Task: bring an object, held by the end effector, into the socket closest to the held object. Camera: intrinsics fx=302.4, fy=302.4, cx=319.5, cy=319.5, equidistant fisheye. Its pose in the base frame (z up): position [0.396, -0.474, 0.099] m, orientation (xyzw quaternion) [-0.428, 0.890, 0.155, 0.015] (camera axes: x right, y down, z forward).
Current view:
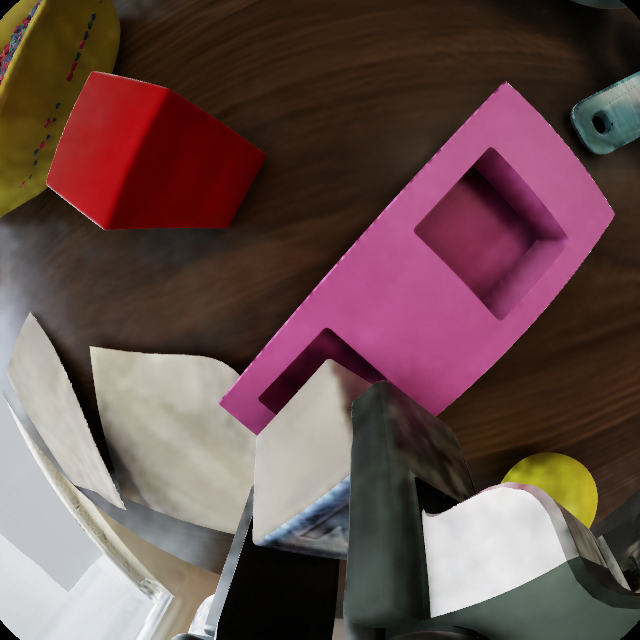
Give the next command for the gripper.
Swing the object's rear end 18 degrees left and 6 degrees to the near side, pivoting on its leading end. Twist it 2 degrees clockwise, as seen from its rear end. Shift the object 2.0 mm left and 1.3 mm to the near side. Then slide it straight in.
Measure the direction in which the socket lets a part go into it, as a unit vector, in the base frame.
[0.00, 0.00, -1.00]
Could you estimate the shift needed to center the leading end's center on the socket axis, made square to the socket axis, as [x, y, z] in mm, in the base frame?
[2.3, 0.4, 0.0]
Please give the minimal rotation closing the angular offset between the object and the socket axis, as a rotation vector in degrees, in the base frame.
[-8, 17, 0]
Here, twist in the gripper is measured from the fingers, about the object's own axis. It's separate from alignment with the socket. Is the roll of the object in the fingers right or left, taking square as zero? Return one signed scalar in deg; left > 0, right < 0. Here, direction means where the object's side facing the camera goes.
1
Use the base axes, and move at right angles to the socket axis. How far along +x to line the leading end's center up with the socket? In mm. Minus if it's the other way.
2.3
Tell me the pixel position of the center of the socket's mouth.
[334, 403]
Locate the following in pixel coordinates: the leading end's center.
[337, 424]
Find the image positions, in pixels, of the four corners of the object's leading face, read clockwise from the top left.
[326, 354], [415, 409], [345, 472], [255, 436]
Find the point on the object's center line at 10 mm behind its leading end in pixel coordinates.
[346, 455]
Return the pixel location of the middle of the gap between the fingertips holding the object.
[349, 462]
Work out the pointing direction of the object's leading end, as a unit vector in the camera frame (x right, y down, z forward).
[-0.14, -0.39, 0.91]
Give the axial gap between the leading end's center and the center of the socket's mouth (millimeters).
7.1 mm
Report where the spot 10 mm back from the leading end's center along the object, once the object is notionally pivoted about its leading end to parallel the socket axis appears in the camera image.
[332, 451]
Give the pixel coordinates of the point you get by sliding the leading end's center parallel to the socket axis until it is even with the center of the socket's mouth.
[340, 409]
